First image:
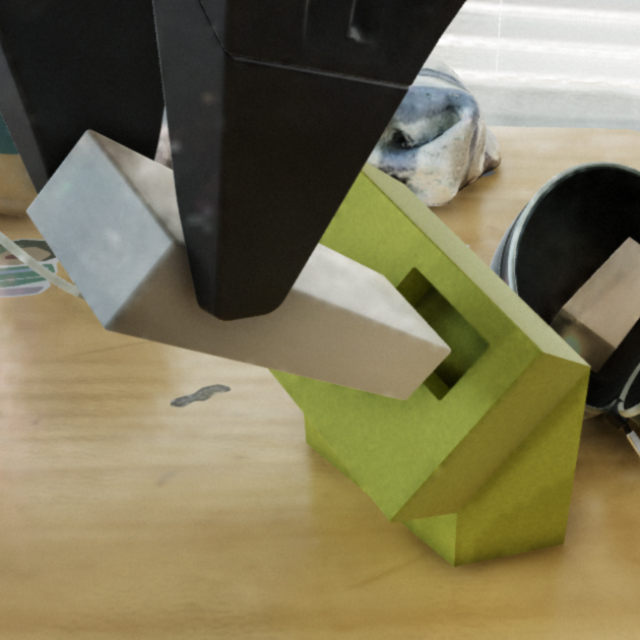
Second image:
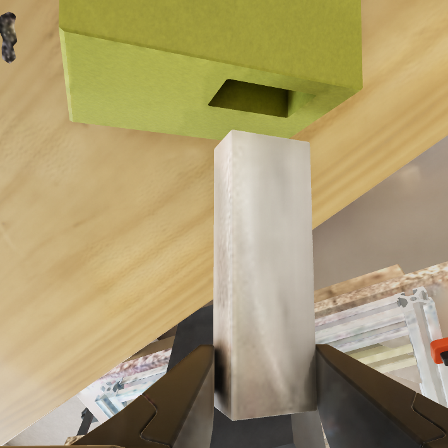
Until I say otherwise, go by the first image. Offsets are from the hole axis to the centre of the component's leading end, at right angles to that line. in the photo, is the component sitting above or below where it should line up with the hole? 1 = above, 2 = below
2
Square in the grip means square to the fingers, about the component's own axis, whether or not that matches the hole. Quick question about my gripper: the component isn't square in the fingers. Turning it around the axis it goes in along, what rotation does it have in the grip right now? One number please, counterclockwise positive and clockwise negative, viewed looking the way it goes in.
-20°
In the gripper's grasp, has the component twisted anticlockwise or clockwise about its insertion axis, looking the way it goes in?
Clockwise
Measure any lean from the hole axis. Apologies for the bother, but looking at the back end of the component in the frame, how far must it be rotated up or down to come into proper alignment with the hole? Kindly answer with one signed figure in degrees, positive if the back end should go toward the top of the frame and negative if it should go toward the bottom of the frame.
-4°
